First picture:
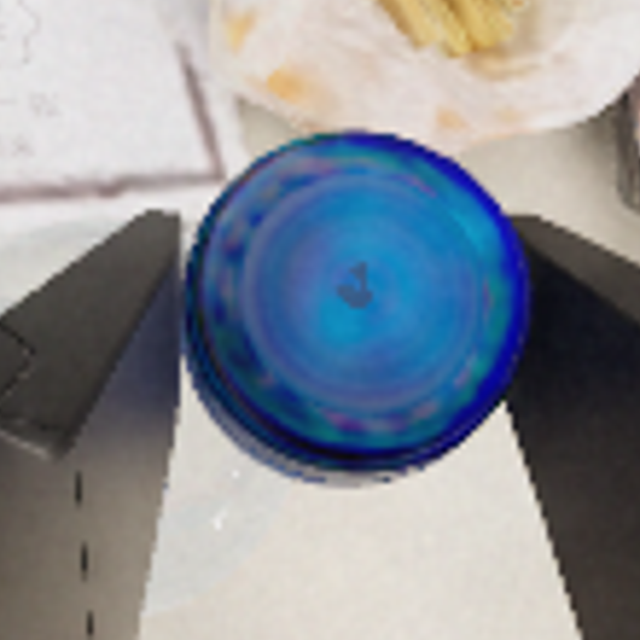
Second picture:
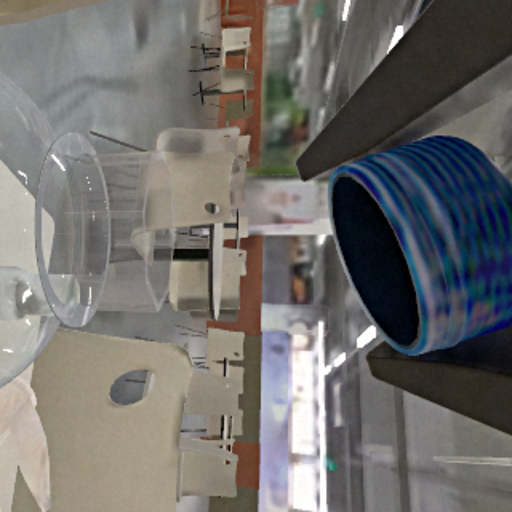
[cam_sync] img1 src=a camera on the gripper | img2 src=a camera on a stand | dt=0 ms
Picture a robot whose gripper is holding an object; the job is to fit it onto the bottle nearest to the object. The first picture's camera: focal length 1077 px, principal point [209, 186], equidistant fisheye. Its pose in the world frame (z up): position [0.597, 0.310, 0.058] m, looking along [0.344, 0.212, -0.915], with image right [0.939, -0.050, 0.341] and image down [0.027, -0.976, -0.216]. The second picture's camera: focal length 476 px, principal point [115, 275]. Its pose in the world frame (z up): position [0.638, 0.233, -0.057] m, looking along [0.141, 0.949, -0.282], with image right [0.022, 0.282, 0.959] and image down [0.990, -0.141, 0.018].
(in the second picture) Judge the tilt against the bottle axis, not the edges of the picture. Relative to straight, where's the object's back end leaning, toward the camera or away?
It's leaning away from the camera.

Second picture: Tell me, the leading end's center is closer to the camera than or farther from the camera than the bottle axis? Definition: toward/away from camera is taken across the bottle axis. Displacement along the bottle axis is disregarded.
farther

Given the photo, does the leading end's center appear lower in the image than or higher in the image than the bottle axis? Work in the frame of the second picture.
lower

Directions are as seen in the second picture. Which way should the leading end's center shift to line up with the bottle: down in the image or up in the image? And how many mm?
up, 4.9 mm

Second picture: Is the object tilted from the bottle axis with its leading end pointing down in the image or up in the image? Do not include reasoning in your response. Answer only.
down

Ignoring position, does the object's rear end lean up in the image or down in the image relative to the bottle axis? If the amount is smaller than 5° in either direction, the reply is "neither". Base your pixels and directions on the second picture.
up
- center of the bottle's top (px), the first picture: [187, 405]
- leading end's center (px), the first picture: [342, 328]
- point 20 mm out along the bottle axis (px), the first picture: [247, 400]
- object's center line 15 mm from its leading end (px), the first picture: [363, 292]
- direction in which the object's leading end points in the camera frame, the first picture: [-0.01, 0.34, 0.94]
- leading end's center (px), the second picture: [367, 261]
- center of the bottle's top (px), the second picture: [160, 231]
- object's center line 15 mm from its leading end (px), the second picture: [465, 229]
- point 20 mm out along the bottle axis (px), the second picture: [286, 230]
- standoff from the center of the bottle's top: 33.0 mm
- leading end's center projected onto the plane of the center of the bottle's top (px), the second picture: [168, 259]
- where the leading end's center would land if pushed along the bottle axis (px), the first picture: [225, 352]

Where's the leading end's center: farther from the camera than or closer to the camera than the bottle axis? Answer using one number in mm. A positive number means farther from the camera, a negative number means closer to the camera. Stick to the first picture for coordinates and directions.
+6.1

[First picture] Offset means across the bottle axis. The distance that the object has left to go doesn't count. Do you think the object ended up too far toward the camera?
No
